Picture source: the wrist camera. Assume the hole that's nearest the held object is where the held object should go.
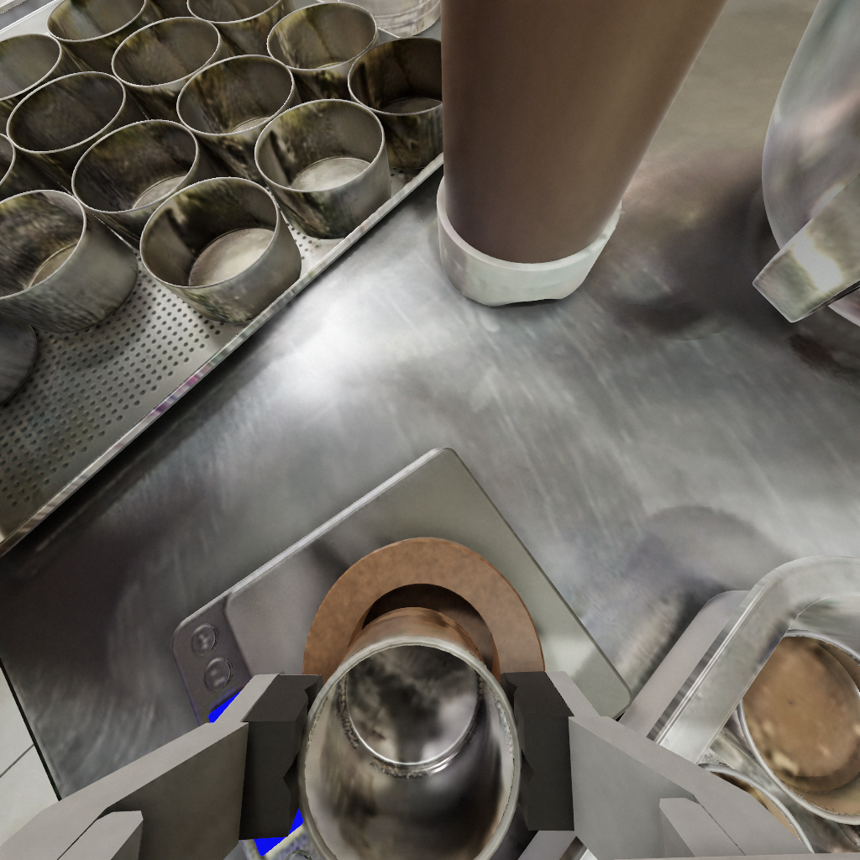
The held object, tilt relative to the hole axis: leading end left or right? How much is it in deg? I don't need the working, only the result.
left, 6.8°

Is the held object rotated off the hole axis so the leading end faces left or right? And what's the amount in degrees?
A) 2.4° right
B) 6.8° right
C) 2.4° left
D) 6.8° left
D

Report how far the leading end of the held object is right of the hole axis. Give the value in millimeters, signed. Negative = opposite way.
-1.5

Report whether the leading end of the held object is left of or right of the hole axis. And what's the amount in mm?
left, 1.5 mm

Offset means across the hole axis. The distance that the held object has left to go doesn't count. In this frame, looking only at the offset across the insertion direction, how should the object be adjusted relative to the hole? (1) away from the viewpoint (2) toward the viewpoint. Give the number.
2

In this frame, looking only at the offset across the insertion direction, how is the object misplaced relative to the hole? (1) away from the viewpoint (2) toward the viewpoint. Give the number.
1

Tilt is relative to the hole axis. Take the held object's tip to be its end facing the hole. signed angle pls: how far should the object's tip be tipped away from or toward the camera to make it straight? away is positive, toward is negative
+4.7°

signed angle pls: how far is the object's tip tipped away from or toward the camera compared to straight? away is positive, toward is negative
-4.7°

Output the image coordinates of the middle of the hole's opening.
[421, 668]

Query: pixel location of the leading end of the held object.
[412, 685]

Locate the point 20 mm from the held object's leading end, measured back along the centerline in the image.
[410, 745]

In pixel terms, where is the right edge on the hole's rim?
[499, 692]

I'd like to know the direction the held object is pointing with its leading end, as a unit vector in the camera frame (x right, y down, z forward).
[-0.04, 0.18, 0.98]

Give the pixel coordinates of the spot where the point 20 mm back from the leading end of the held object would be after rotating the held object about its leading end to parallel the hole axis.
[401, 733]

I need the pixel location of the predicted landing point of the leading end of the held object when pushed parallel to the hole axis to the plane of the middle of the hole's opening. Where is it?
[413, 679]
